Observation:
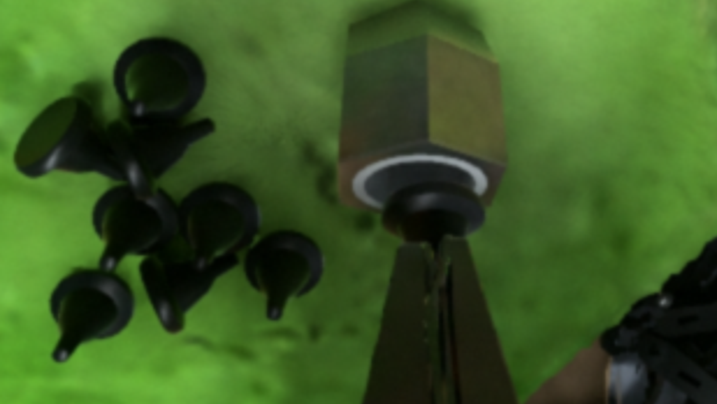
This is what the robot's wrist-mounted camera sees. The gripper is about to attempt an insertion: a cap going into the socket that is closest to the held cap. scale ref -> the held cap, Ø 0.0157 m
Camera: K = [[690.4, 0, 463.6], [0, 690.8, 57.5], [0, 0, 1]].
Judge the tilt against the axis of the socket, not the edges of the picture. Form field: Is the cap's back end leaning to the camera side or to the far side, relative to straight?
The back end leans 5.0° to the camera side.
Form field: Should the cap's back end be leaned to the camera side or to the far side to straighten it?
The back end should be leaned 5.0° to the far side.
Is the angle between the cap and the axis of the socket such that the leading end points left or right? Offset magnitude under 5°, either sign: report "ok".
ok
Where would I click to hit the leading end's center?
(433, 203)
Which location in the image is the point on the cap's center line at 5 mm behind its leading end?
(433, 233)
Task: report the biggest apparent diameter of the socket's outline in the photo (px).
112 px
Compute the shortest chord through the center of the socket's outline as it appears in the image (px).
49 px
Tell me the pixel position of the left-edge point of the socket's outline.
(363, 187)
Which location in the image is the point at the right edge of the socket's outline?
(476, 185)
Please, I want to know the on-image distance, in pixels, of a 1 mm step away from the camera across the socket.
2.8
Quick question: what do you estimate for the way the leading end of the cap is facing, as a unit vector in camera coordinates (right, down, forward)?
[-0.05, -0.76, 0.65]
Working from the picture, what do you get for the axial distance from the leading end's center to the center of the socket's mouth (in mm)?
2.8 mm
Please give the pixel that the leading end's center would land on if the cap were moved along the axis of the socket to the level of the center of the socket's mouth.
(432, 186)
